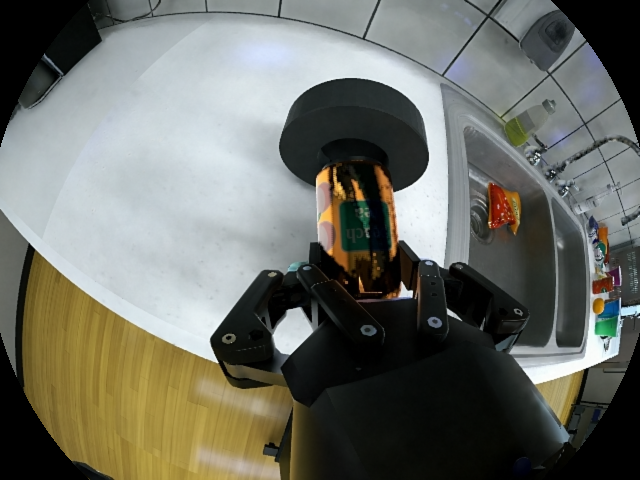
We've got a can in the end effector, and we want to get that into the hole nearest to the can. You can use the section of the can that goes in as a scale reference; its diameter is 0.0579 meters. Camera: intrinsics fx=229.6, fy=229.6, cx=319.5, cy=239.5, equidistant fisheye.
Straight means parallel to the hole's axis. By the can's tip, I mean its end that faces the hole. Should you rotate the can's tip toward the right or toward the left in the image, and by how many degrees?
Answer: Toward the right, 9.5°
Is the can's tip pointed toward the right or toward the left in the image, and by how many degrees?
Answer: Toward the left, 9.5°
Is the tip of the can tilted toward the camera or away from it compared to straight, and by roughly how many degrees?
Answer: Toward the camera, 7.7°
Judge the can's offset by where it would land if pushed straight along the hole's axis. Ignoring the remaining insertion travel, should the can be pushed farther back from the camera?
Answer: Yes.
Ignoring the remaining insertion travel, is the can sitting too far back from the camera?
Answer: No.
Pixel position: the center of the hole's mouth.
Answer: (353, 162)
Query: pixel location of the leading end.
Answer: (352, 170)
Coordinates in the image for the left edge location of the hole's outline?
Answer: (317, 159)
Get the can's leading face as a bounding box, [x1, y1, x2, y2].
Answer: [321, 155, 383, 182]
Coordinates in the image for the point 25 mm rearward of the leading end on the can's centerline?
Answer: (355, 200)
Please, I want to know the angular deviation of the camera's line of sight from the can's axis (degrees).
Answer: 64.2°
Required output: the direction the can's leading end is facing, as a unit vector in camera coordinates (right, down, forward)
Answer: [-0.04, -0.99, 0.16]
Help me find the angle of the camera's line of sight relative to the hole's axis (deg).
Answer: 54.0°
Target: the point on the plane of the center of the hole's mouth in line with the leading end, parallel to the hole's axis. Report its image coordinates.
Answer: (353, 160)
